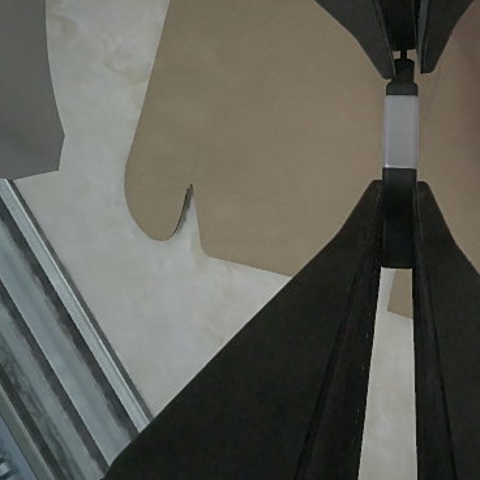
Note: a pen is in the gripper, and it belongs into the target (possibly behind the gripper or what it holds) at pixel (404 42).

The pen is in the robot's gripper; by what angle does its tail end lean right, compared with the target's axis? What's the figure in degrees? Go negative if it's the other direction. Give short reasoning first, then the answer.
Leading end at [403, 47]
50 mm back along its center line: [399, 169]
If it were straight, that would be at [418, 168]
The difference has a component of 19.1 px left
At about 2.72 px/mm, that's 19.1 / 2.72 = 7.0 mm
Its tail end leans asin(7.0 / 50) = 8° that way, so its leading end points right
Answer: -8
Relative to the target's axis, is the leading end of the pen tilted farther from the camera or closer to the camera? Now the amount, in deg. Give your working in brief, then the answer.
If it were straight, the pen would be seen about 59° from end-on
It's seen about 63° from end-on
Its tail end leans 63 - 59 = 4° farther from the camera, so its leading end points closer to the camera
Answer: 4° closer
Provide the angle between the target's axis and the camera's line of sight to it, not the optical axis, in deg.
59
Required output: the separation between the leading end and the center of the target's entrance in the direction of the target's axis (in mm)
2.0
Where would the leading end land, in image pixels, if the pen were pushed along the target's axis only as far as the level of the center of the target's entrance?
[403, 43]
